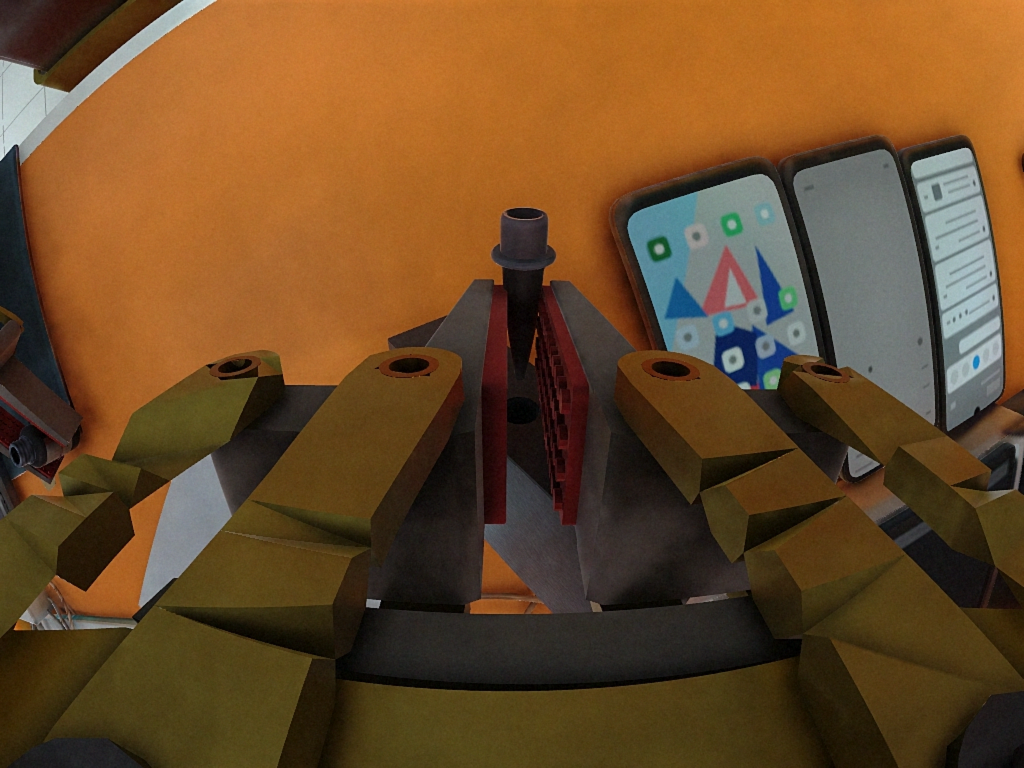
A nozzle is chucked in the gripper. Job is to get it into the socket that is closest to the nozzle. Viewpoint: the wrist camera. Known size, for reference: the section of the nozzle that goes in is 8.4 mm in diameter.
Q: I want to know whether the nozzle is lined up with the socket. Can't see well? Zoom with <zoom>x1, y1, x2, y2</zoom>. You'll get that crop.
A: <zoom>410, 250, 620, 460</zoom>
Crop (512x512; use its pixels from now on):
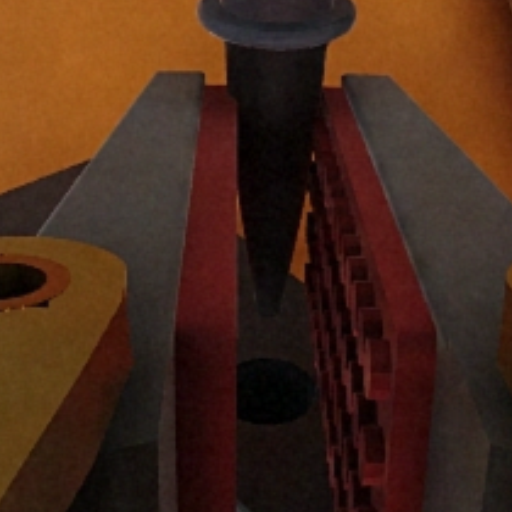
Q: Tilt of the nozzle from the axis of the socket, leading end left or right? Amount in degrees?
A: 0 deg
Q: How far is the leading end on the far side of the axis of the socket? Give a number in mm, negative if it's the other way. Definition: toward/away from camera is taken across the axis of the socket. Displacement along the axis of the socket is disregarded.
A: 5.5
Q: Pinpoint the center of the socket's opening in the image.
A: (266,390)
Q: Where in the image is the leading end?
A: (268,312)
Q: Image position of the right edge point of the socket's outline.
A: (316,391)
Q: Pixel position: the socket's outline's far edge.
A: (267,358)
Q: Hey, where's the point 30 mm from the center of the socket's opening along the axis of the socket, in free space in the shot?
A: (273,128)
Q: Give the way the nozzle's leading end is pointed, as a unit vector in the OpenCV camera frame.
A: [-0.01, 0.79, 0.62]
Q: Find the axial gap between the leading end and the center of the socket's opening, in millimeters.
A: 5.6 mm
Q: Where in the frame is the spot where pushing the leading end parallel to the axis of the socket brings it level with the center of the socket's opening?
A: (267,354)
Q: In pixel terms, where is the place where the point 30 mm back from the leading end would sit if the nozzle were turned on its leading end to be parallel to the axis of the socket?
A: (275,41)
